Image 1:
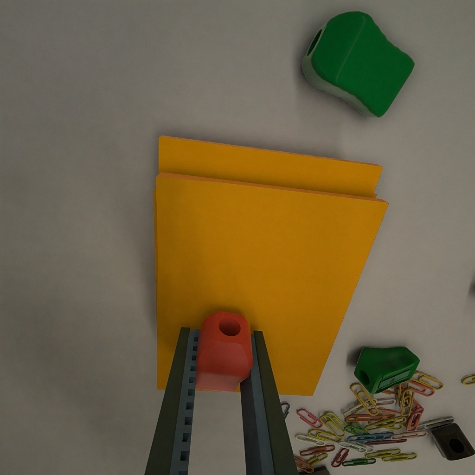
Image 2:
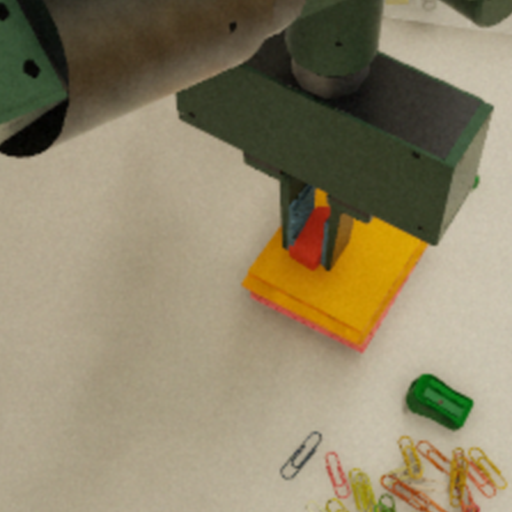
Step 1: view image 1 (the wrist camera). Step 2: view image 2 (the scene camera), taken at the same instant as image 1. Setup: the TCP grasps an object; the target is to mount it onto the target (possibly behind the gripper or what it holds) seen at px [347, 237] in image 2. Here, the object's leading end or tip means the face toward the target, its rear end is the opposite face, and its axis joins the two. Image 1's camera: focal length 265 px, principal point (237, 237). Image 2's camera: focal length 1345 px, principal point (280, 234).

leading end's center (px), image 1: (220, 342)
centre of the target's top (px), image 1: (253, 311)
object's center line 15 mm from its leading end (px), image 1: (219, 377)
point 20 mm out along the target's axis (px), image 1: (259, 352)
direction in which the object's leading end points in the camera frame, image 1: [-0.03, -0.50, 0.86]
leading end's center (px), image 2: (318, 242)
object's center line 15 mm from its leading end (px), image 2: (318, 230)
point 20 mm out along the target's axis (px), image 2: (349, 218)
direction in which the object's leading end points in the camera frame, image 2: [0.04, 0.48, 0.88]
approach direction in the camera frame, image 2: [0.00, 0.53, 0.85]
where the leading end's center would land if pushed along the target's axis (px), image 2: (318, 245)
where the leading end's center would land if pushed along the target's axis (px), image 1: (220, 335)
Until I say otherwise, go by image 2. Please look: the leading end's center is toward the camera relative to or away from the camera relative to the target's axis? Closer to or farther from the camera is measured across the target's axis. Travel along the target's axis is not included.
toward
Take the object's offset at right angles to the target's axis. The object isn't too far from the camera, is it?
No, it isn't.
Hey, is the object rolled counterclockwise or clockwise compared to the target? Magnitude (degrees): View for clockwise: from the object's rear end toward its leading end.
clockwise, 6°
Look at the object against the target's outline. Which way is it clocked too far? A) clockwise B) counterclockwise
A
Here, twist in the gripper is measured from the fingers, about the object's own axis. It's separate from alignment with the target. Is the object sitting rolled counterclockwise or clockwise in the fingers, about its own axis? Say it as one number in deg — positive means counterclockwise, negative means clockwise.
-6
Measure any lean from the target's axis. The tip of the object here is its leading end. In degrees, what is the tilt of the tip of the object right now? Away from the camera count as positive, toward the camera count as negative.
+4°
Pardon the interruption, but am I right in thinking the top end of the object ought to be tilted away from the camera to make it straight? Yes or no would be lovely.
Yes
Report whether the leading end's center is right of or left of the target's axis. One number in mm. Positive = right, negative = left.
-16.9
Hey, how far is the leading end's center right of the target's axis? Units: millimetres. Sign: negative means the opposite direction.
-16.9
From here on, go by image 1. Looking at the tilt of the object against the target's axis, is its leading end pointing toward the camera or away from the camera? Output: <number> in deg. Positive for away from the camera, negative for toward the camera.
-4
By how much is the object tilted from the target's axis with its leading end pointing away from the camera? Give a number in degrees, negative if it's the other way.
-4
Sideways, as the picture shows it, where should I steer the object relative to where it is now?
Further right
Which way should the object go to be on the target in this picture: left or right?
right
